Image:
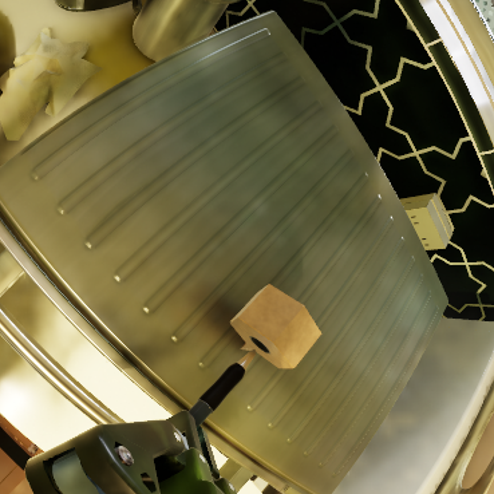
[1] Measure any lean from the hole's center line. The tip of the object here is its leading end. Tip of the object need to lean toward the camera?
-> Yes
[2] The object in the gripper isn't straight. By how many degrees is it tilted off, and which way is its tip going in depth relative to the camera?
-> 20°, tip away from the camera
